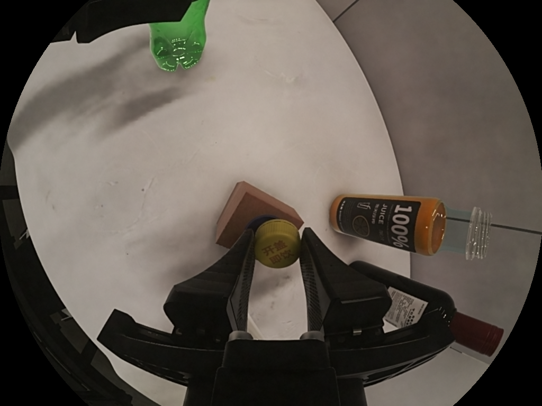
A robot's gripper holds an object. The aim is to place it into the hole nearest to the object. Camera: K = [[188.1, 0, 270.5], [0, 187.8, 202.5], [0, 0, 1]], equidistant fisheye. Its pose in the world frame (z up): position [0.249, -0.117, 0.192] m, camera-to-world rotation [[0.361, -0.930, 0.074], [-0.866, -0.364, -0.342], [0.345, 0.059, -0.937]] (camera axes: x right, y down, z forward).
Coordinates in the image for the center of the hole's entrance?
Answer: [265, 234]
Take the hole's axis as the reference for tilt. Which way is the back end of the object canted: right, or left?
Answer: It's canted left.
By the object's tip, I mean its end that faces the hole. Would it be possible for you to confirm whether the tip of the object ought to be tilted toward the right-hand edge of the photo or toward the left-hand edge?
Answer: It ought to be tilted toward the left-hand edge.
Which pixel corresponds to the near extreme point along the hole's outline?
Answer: [259, 218]
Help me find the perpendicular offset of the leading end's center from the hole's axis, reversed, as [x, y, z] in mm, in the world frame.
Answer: [-10.1, -0.1, -3.8]
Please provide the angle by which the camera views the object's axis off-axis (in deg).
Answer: 35
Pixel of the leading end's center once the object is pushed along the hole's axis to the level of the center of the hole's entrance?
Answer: [271, 223]
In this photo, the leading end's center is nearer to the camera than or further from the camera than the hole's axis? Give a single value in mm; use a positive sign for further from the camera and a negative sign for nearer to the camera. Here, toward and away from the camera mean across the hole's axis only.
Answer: -8
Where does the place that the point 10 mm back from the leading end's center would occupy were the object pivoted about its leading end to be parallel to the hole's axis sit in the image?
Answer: [281, 246]
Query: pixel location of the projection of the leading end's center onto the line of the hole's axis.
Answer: [270, 250]
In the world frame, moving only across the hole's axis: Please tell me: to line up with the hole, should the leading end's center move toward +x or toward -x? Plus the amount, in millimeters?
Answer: 10 mm -x
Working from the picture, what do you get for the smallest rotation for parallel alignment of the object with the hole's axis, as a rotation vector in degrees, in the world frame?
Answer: [10, 7, 4]
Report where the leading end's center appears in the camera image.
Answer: [277, 238]
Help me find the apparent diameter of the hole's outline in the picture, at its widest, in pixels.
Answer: 39
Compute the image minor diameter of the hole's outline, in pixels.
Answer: 32
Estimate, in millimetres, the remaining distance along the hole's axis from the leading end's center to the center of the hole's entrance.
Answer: 22 mm
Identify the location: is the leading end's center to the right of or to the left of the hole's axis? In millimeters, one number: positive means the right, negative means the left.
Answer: +7
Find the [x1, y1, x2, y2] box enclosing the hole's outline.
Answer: [245, 216, 284, 249]
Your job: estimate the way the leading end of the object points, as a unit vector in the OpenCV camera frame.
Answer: [0.02, -0.41, 0.91]
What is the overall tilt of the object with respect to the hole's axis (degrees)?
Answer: 13
